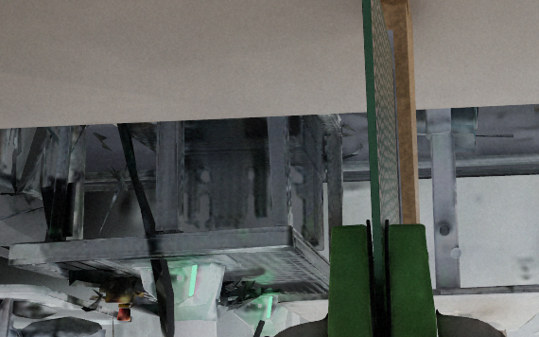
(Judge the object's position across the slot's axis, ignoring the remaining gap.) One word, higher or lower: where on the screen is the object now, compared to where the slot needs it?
higher
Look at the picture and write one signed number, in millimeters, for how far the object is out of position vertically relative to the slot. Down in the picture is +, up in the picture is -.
-3.8 mm
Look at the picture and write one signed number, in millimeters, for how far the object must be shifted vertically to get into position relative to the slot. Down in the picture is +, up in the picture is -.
+3.8 mm
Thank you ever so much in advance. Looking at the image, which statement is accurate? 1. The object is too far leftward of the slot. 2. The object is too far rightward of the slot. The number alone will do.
2
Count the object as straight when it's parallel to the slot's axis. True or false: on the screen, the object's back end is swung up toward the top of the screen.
True
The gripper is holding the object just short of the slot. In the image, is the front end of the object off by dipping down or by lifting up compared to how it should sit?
down
